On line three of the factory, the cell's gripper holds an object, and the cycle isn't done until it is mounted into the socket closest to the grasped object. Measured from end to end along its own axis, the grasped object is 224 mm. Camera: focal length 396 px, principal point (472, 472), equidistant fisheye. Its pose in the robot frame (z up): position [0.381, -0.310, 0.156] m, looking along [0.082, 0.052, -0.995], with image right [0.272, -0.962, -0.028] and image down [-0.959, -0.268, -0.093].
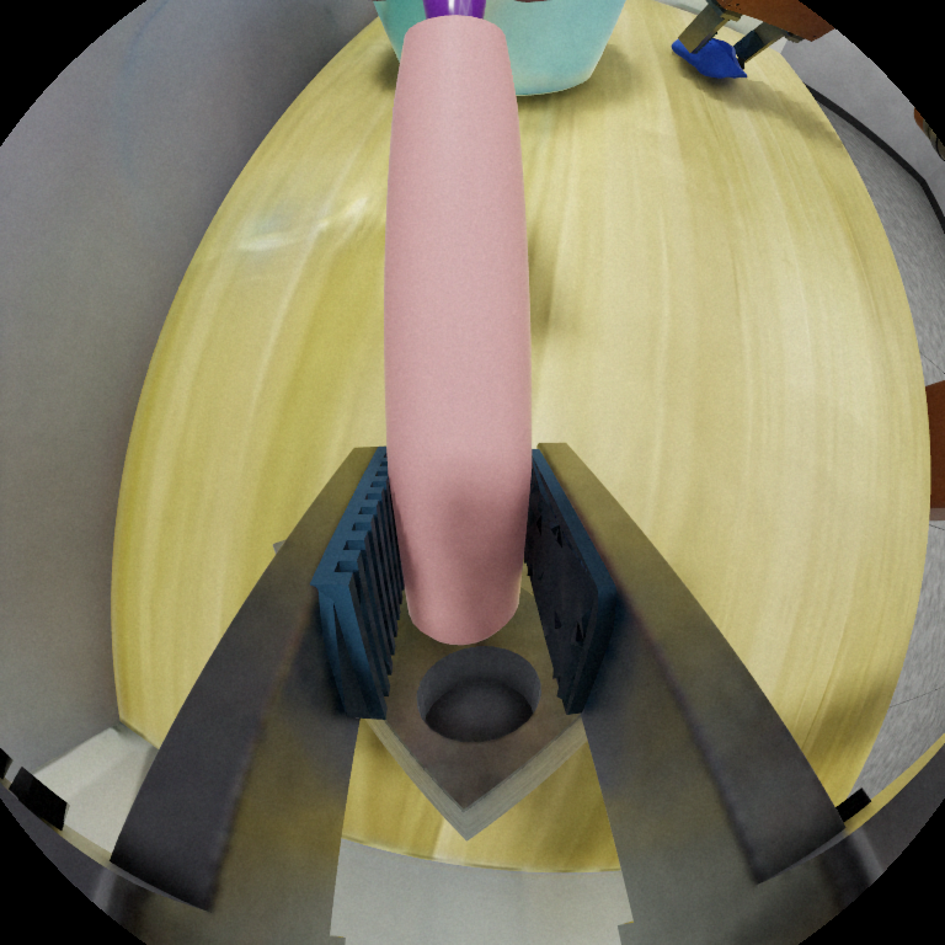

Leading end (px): (464, 611)
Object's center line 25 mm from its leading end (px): (460, 515)
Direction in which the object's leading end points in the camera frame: [0.02, 0.88, 0.47]
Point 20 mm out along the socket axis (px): (478, 625)
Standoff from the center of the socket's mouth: 8.7 mm
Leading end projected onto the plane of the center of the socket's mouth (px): (465, 638)
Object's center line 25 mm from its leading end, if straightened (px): (461, 511)
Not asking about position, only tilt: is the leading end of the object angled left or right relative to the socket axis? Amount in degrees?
0 degrees
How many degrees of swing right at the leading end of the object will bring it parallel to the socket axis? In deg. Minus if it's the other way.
0
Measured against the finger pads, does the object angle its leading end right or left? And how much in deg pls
1 degree right
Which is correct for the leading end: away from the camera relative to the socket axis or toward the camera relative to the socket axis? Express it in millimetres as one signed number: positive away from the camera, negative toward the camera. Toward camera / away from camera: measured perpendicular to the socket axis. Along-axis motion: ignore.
+14.8
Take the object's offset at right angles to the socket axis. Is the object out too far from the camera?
Yes
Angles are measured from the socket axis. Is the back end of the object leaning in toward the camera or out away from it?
toward
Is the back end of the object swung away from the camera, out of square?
No
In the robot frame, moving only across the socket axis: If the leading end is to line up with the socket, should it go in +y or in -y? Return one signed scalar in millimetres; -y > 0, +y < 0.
+5.1
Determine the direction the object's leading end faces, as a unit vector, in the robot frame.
[-0.80, -0.23, -0.55]
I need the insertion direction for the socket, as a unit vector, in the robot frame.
[-0.83, -0.23, -0.50]
